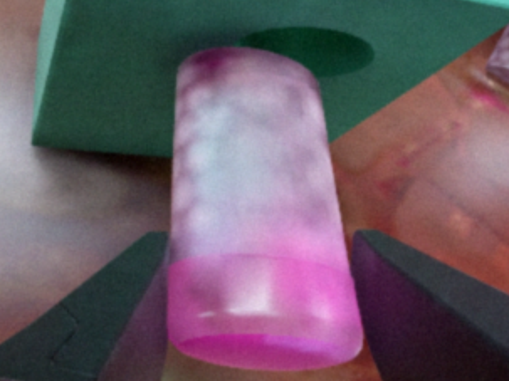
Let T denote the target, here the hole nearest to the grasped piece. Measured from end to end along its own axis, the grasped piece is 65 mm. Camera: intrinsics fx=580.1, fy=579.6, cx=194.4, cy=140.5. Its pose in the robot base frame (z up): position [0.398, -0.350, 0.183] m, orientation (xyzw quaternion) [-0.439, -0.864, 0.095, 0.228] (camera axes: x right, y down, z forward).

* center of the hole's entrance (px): (306, 52)
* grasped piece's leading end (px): (251, 76)
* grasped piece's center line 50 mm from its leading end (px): (264, 277)
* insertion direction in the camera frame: [-0.04, -0.93, 0.37]
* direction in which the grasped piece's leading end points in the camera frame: [0.01, -0.82, 0.57]
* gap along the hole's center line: 0.005 m
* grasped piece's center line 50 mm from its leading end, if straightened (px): (270, 291)
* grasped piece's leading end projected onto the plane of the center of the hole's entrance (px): (249, 58)
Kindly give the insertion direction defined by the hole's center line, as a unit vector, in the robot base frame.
[-0.82, -0.57, 0.00]
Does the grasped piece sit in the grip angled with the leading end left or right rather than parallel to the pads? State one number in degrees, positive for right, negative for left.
0
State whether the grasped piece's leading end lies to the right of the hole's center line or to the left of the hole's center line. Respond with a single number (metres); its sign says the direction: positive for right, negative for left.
-0.013
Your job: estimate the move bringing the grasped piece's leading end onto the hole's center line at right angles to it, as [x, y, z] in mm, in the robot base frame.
[-6.9, 9.9, 5.8]
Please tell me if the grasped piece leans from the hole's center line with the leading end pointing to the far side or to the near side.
far side
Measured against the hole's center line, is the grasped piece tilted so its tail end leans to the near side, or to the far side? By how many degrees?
near side, 13°
